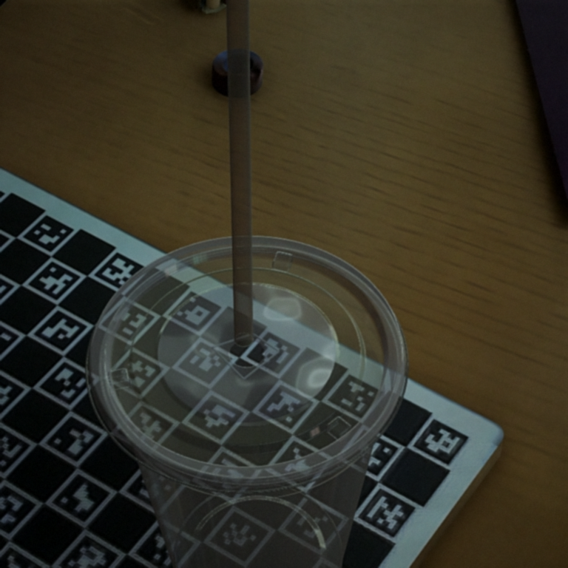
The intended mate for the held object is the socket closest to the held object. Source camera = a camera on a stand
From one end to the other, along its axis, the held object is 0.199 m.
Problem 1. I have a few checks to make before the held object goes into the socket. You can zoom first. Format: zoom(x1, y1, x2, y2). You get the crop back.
zoom(170, 250, 310, 390)
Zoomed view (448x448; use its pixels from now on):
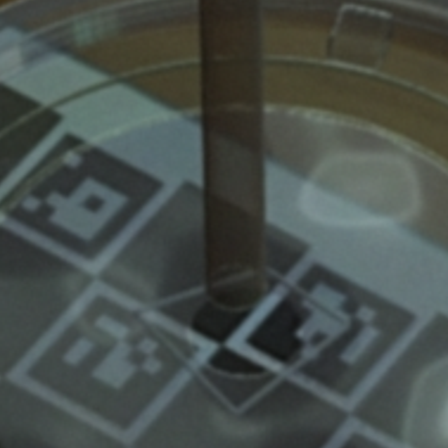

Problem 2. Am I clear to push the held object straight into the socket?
Yes. It's lined up and straight, so push it straight in.
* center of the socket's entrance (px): [234, 334]
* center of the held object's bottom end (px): [236, 288]
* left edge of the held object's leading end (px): [204, 289]
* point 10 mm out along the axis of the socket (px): [233, 268]
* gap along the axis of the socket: 0.0075 m
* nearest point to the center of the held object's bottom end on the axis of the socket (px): [234, 284]
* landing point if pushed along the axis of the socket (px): [236, 338]
